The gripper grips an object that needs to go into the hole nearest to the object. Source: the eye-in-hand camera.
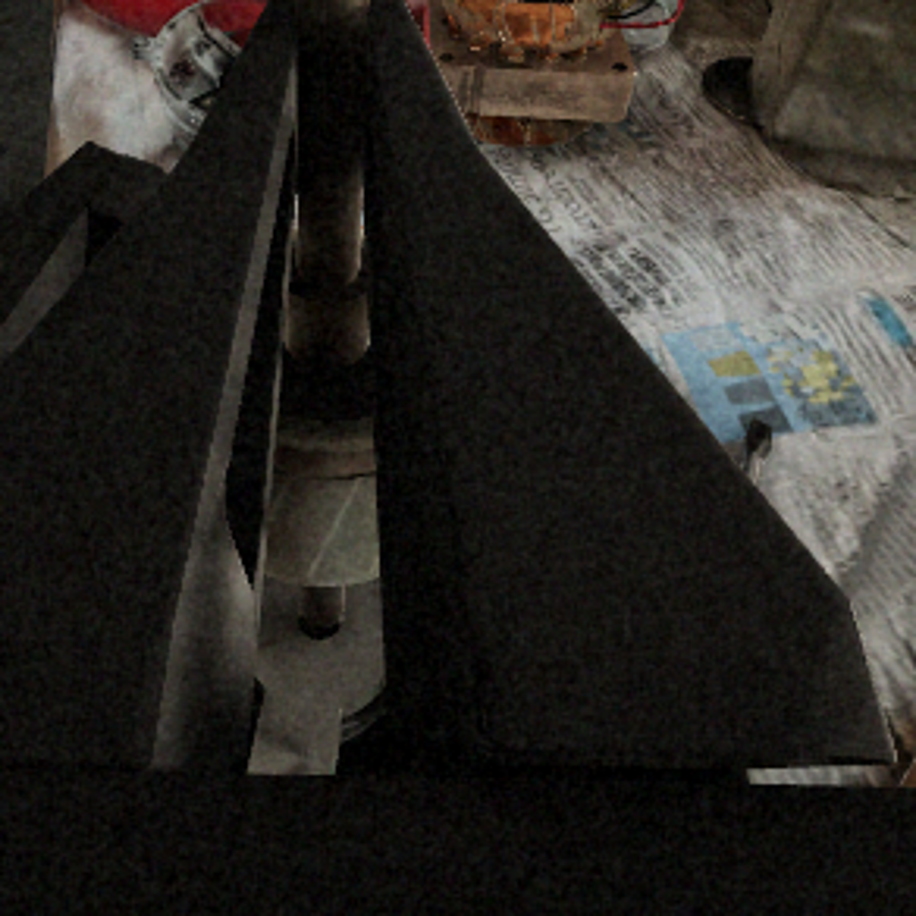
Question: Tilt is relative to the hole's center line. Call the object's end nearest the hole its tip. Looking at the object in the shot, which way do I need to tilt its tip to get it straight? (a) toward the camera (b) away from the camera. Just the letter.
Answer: b

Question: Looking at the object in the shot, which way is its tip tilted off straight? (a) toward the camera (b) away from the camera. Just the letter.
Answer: a

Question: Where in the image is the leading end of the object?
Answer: [322, 606]

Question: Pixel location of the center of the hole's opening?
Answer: [319, 615]

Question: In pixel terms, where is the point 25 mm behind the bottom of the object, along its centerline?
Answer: [323, 516]

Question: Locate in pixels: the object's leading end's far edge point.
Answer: [322, 584]

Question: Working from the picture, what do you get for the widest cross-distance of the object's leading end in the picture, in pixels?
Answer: 44

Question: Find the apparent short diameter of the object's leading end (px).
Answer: 43

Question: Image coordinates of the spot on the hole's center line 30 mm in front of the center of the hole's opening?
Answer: [321, 522]

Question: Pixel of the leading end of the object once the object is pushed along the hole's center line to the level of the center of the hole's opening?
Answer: [321, 618]

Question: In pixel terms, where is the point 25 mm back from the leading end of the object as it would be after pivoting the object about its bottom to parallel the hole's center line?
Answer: [324, 527]
